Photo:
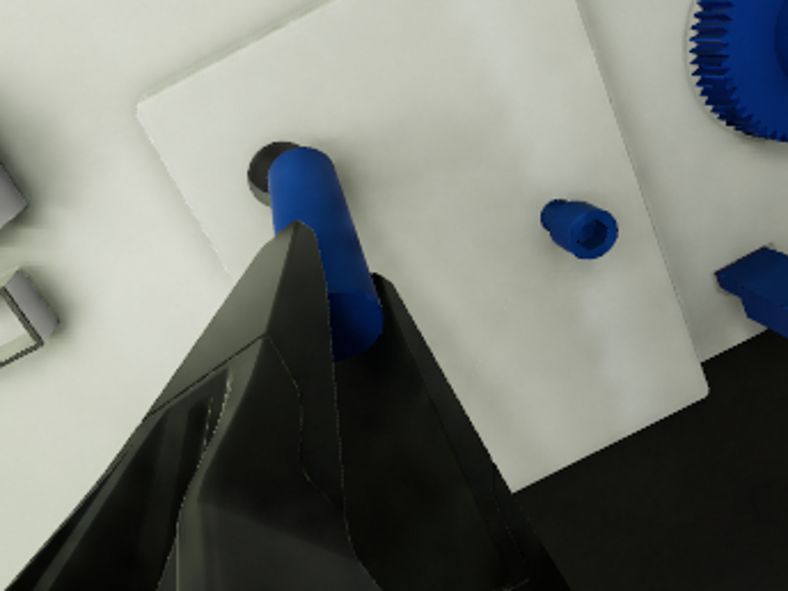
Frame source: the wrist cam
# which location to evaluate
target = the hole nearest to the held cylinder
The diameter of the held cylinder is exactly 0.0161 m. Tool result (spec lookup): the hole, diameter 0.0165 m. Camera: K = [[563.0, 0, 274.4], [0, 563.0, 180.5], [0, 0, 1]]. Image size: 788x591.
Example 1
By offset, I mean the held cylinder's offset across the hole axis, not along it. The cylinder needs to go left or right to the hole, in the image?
Left

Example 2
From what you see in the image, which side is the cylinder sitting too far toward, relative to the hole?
The right

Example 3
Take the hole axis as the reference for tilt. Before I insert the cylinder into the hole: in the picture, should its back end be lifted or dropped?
Lifted

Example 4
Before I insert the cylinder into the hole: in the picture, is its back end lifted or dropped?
Dropped
